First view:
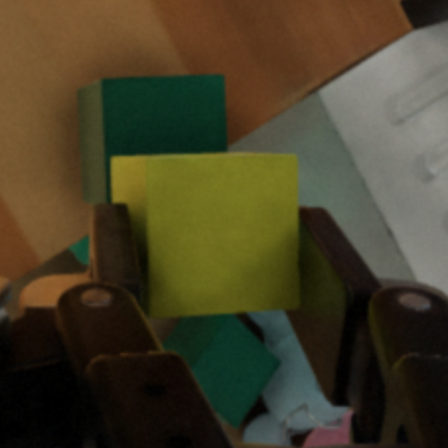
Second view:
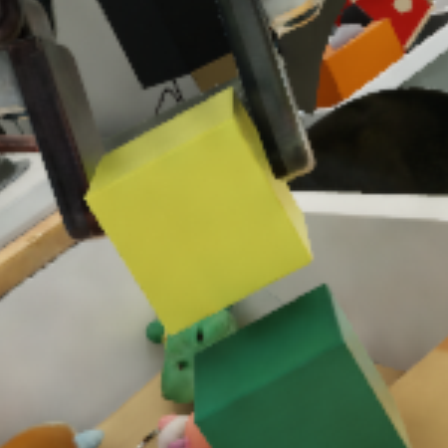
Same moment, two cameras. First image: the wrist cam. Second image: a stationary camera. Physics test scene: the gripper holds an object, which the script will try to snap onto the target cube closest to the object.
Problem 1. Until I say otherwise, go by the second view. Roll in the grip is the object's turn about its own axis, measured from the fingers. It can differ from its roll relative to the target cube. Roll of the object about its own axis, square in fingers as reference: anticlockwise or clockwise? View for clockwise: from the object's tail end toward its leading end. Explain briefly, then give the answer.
Across its leading end, its midline runs from (173, 309) to (309, 237)
Square in the fingers, that would run from (173, 307) to (309, 238)
So it's rolled about 2° anticlockwise
So: Anticlockwise
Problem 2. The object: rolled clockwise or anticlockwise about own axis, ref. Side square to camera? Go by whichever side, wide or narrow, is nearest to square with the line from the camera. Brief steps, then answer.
Across its leading end, its midline runs from (173, 309) to (309, 237)
Square to the camera, that would run from (173, 312) to (307, 234)
So it's rolled about 9° clockwise
So: Clockwise
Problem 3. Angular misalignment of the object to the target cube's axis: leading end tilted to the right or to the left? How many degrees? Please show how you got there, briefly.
Leading end at (240, 273)
20 mm back along its center line: (187, 183)
If it were straight, that would be at (186, 184)
The difference has a component of 2.0 px to the right
At about 5.48 px/mm, that's 2.0 / 5.48 = 0.4 mm
Its tail end leans asin(0.4 / 20) = 1° that way, so its leading end points to the left
So: Left, 1 degree
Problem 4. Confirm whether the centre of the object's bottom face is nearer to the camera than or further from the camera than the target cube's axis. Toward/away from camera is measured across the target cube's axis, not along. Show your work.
The second view: leading end at (240, 273), target cube at (262, 347)
The first view: leading end at (177, 221), target cube at (167, 140)
Let g be the gap along the axis, d the offset away from the second view's camera, and s the offset to the right in the second view
s ≈ 3.7 mm
In the second view it looks 14.0 mm out along the axis: 0.93 g + 0.36 d = 14.0
In the first view it looks 17.4 mm across the axis (down is positive): 0.99 d + 0.13 s = 17.4
Solving: g = 8.4 mm, d = 17.1 mm
So: Further
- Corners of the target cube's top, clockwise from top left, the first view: (100, 77), (225, 72), (231, 201), (107, 210)
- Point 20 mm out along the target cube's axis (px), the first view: (196, 138)
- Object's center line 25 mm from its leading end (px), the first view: (217, 233)
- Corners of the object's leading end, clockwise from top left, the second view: (176, 283), (304, 215), (314, 262), (170, 337)
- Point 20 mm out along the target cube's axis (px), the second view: (205, 255)
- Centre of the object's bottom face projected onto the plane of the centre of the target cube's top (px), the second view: (262, 309)
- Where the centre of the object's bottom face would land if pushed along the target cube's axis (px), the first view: (166, 218)
